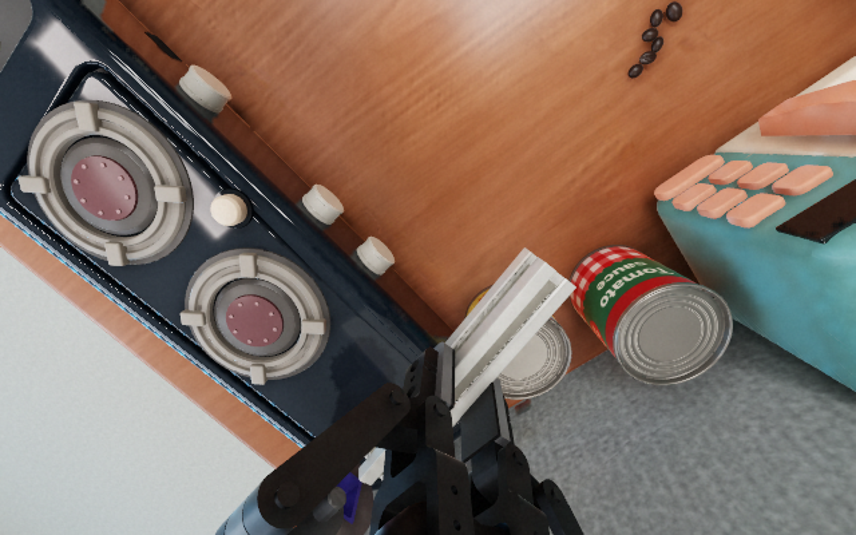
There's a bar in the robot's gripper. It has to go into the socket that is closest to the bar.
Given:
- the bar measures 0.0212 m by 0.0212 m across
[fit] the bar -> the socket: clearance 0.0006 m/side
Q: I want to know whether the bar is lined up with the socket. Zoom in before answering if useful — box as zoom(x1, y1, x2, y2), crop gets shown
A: zoom(240, 365, 410, 535)
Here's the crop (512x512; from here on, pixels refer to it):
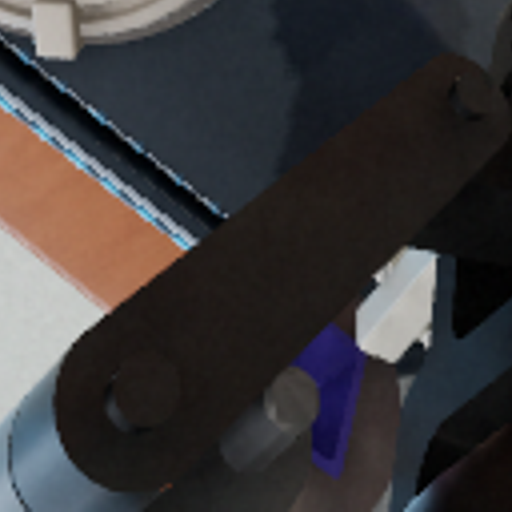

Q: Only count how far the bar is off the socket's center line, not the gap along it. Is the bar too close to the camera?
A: Yes.

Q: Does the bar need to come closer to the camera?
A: No.

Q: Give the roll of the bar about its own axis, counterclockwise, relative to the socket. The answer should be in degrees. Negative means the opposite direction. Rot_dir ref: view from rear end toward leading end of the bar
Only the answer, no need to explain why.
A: 11

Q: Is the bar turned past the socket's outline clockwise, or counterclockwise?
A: counterclockwise

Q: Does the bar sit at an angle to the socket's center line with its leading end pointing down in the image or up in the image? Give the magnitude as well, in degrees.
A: down, 11 degrees

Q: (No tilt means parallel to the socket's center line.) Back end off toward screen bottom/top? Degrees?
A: Toward screen top, 11°
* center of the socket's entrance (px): (302, 372)
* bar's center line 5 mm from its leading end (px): (425, 293)
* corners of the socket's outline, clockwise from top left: (273, 286), (358, 354), (333, 464), (238, 392)
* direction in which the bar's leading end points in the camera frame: [-0.61, 0.77, 0.17]
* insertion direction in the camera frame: [-0.73, 0.64, 0.23]
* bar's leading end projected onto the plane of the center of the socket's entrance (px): (281, 408)
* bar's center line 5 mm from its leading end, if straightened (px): (428, 298)
